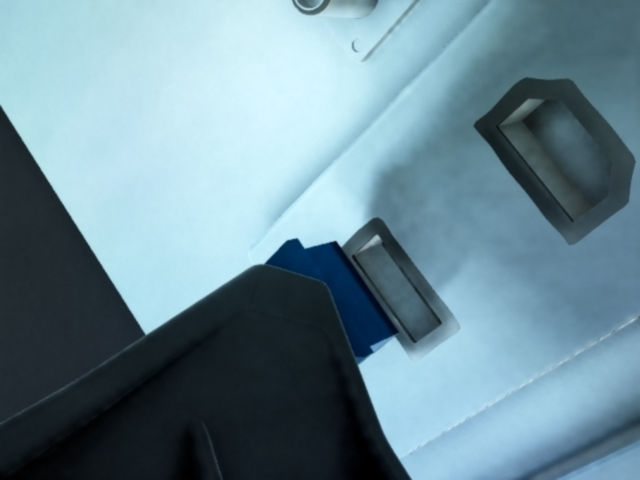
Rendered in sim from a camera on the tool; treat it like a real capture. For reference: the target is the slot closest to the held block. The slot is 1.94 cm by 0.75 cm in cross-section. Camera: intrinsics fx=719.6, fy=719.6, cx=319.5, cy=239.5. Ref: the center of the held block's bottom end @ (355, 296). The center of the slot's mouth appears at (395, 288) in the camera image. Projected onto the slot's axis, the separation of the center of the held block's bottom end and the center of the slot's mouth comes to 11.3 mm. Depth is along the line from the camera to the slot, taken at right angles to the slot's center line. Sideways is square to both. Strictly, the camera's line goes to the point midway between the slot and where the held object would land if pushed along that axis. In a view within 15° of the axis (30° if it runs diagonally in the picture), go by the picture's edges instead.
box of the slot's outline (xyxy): [350, 232, 443, 344]
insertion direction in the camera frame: [0.57, -0.21, 0.79]
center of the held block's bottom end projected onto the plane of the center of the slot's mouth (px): (389, 278)
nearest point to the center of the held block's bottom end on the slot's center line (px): (362, 307)
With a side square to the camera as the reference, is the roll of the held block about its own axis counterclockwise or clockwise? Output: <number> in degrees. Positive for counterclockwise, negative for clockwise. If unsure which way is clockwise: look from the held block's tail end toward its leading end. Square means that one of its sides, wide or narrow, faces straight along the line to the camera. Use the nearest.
+18
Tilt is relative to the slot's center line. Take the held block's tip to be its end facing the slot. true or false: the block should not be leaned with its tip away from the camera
false
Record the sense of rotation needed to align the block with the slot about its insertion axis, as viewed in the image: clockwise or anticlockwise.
clockwise
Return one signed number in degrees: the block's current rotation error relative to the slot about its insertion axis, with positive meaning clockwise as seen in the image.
-2
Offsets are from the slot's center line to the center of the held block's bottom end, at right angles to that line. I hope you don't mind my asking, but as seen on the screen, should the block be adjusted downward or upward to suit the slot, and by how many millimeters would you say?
Downward, 2.1 mm
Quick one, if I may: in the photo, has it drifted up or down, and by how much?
Up, 2.1 mm
